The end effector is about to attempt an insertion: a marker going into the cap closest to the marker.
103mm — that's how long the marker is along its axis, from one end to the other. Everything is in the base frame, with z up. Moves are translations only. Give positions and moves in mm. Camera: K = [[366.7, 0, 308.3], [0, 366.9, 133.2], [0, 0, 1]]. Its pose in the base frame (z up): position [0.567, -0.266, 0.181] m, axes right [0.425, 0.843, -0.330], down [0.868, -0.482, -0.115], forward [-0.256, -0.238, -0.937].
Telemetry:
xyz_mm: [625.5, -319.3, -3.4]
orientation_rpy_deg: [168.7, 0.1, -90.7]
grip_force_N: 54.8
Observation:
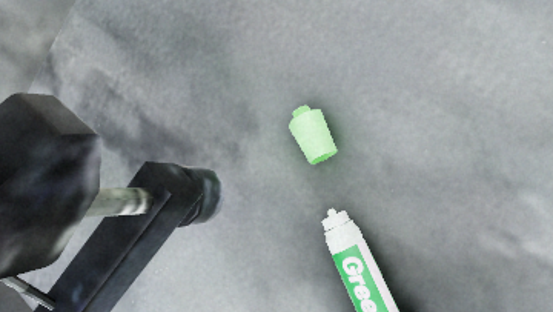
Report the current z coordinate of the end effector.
-3.4
